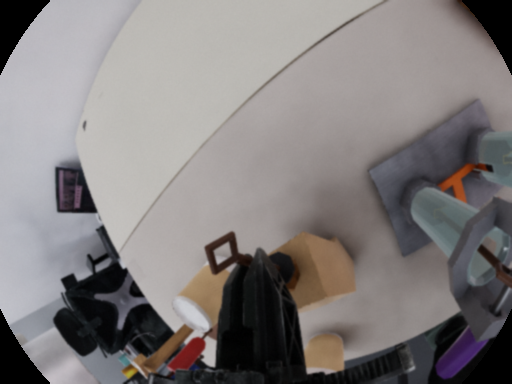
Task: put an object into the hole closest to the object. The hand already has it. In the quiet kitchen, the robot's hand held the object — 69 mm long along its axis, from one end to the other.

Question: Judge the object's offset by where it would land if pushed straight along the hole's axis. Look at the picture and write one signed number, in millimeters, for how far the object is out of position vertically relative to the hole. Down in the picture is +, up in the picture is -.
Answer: -3.9 mm
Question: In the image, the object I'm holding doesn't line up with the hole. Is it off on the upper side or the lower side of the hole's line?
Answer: upper
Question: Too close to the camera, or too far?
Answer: Too close.
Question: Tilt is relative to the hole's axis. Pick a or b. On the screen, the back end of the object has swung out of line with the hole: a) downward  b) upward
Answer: b
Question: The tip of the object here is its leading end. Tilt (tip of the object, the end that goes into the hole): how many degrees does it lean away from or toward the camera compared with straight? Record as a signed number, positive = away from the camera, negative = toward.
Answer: 13°
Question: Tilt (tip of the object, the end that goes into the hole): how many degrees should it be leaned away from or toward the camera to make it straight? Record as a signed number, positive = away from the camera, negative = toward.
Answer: -13°
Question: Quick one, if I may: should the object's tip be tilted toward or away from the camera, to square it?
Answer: Toward
